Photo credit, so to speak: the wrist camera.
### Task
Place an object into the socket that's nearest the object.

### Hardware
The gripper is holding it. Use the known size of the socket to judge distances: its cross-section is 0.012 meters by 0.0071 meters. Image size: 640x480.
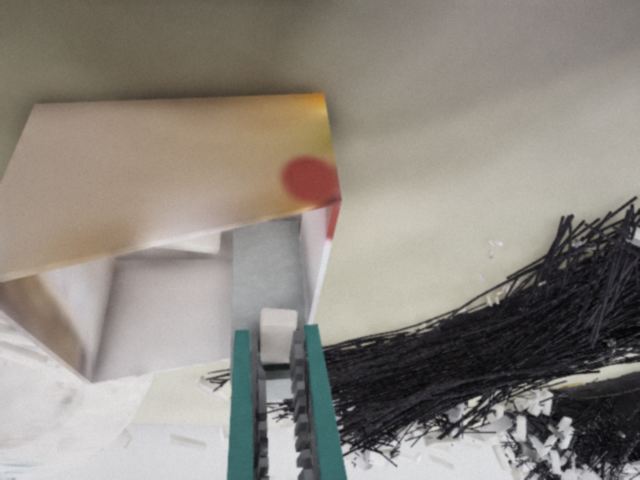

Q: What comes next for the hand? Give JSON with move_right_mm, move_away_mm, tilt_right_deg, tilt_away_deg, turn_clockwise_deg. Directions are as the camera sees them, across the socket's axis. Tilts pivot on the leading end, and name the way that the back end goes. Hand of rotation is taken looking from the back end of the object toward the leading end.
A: {"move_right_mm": -0.1, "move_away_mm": -1.6, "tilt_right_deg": -1, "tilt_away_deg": -1, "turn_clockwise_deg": -7}
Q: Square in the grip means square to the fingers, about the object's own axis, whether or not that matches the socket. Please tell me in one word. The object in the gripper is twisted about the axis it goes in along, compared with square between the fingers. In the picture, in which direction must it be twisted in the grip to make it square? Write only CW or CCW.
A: CCW
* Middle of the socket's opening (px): [276, 360]
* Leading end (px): [276, 355]
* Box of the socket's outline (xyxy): [258, 349, 293, 371]
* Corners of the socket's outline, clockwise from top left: [258, 351], [292, 349], [293, 369], [258, 371]
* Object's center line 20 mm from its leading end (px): [278, 333]
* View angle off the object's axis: 19 degrees
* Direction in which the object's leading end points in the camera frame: [-0.11, 0.57, 0.82]
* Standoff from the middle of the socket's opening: 1 mm
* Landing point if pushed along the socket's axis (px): [276, 355]
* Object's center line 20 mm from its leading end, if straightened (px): [276, 334]
